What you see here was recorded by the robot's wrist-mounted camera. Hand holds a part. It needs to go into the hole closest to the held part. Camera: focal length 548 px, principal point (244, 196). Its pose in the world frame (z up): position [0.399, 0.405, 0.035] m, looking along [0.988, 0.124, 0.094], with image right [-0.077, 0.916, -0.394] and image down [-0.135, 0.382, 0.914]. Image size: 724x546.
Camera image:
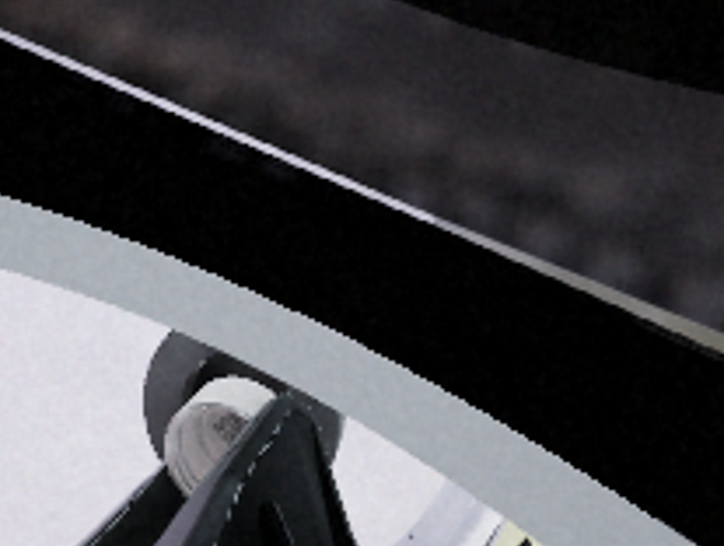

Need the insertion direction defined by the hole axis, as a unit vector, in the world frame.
[0.91, 0.41, 0.00]
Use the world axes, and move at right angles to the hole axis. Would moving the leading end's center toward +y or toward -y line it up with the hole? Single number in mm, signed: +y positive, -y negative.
-4.5
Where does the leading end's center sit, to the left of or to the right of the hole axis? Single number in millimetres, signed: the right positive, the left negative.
+5.0
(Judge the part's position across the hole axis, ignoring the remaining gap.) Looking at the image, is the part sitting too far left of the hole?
No
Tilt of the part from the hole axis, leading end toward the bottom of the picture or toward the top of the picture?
Up
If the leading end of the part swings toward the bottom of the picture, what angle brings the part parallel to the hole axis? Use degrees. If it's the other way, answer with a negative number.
+12
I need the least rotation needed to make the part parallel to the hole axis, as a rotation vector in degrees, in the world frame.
[5, -11, 2]
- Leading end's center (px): (243, 428)
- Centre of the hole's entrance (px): (235, 412)
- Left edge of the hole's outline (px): (180, 405)
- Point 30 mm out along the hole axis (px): (191, 459)
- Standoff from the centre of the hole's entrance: 8.6 mm
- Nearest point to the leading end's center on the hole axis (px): (224, 423)
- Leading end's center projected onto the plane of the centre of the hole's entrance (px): (253, 416)
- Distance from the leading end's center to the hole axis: 5.1 mm
